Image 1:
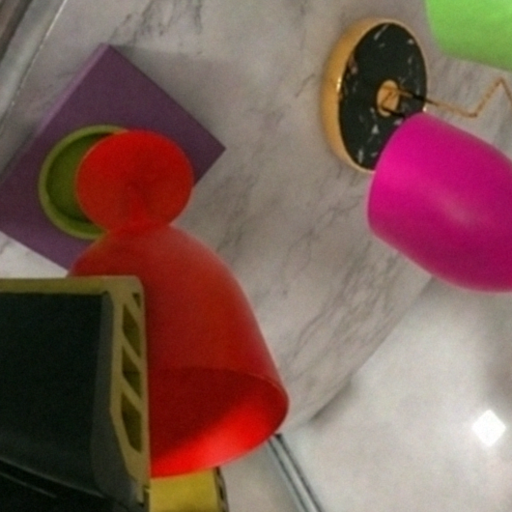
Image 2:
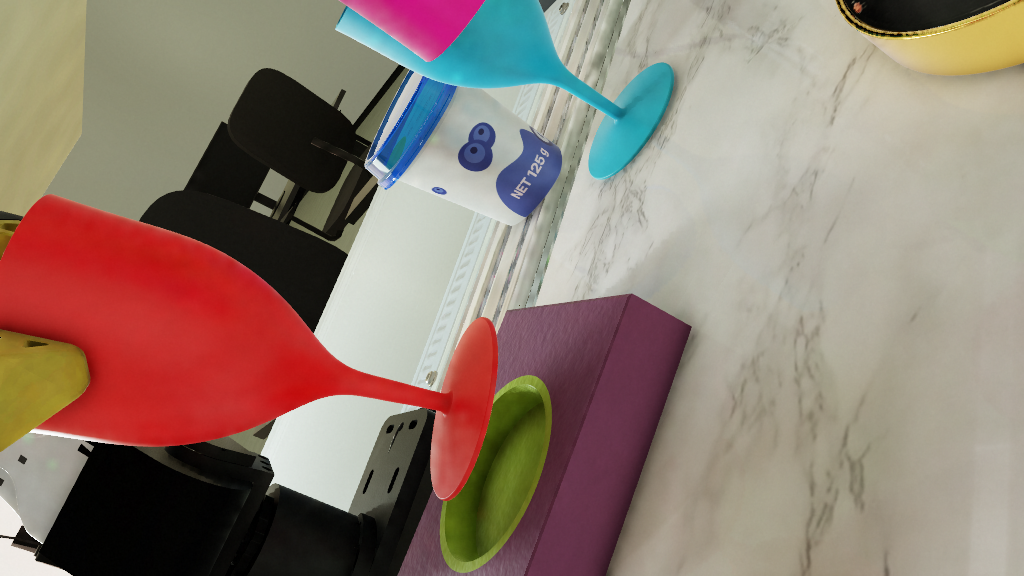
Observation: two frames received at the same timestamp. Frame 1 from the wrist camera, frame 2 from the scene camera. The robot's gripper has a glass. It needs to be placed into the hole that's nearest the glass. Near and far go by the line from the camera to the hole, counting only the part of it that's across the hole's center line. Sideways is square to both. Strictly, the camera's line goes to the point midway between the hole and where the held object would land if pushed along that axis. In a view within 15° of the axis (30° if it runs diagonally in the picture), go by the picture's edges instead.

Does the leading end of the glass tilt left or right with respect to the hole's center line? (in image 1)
right
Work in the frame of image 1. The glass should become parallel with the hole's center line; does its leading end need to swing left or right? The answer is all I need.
left
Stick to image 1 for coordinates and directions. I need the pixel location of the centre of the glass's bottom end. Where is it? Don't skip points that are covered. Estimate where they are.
(134, 185)
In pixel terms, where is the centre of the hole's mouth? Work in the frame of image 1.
(101, 185)
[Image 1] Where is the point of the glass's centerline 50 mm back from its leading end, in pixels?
(139, 230)
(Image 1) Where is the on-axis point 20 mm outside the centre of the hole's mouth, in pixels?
(106, 197)
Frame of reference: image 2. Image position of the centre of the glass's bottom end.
(464, 407)
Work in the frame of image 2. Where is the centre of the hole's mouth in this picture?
(492, 469)
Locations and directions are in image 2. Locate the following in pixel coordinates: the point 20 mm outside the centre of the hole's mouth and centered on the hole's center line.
(452, 452)
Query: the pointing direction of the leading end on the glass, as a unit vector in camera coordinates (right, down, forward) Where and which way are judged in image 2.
[0.92, 0.25, 0.29]
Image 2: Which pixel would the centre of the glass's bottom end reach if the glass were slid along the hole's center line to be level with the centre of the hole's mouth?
(515, 430)
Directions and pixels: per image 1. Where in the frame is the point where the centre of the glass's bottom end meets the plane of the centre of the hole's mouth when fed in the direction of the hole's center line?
(125, 171)
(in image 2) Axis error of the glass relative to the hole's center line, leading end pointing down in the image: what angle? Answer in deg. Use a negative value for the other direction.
-11
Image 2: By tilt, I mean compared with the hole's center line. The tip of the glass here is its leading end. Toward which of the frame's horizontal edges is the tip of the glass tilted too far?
Toward the top edge
